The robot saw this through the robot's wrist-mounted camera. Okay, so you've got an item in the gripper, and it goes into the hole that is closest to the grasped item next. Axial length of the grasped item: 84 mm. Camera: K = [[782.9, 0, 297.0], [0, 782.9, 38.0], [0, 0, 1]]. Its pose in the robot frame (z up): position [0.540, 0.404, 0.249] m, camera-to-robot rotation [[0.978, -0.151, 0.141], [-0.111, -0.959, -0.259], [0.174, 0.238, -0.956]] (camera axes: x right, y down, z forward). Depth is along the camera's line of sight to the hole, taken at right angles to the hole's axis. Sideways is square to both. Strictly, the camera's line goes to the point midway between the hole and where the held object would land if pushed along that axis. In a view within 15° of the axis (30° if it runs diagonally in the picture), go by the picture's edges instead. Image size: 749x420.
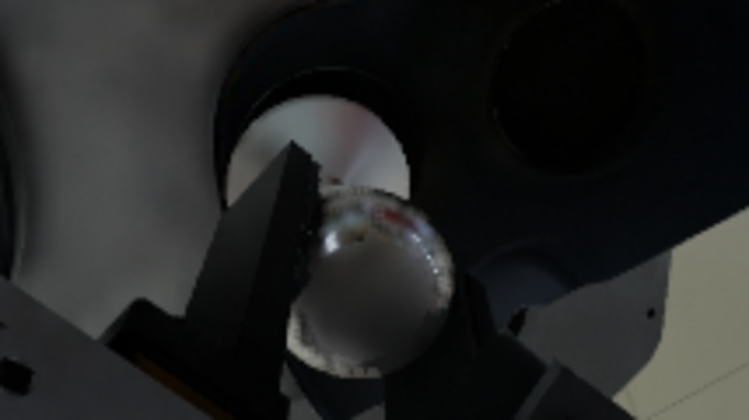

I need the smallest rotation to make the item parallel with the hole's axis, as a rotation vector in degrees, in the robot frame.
[7, 3, 0]
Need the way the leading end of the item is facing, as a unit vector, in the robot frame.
[0.05, -0.13, -0.99]
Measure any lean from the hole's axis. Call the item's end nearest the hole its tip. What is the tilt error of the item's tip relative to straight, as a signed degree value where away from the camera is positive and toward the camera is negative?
+8°
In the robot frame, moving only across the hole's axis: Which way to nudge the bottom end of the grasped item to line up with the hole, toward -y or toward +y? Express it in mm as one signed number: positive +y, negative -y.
1
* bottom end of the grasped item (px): (316, 183)
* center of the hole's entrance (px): (329, 164)
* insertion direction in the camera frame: [-0.17, -0.24, 0.96]
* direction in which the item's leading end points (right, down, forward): [-0.11, -0.12, 0.99]
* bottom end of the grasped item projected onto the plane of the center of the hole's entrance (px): (310, 170)
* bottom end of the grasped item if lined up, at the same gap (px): (336, 176)
